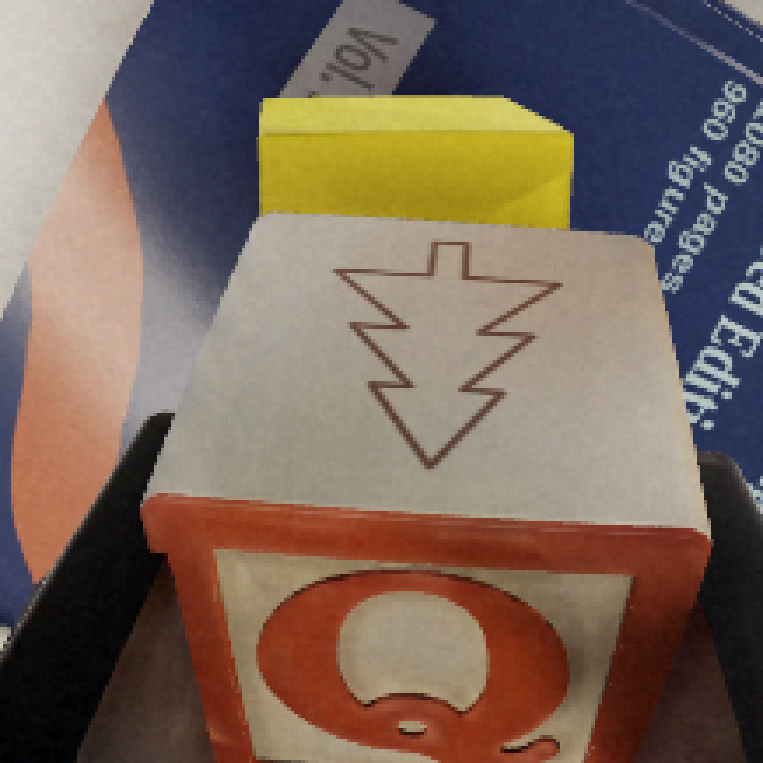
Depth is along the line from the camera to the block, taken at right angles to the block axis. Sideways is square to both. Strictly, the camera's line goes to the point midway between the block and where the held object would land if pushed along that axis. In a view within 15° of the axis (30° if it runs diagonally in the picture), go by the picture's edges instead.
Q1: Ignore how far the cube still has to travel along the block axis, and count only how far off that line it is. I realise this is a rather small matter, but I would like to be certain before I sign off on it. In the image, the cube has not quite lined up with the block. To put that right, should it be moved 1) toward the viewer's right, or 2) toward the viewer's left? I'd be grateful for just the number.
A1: 1
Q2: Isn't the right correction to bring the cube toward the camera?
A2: Yes
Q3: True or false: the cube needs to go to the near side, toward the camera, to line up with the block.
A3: True
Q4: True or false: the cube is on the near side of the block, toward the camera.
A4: False
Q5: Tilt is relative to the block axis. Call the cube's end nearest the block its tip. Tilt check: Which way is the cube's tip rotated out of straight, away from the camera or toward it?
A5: The tip is rotated 9.9° toward the camera.
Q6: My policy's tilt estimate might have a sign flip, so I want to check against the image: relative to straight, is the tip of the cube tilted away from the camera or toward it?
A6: The tip is tilted toward the camera.
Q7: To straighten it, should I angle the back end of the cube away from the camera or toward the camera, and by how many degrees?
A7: Toward the camera, 9.9 degrees
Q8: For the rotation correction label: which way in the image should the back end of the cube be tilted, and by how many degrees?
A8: Right, 17.7°
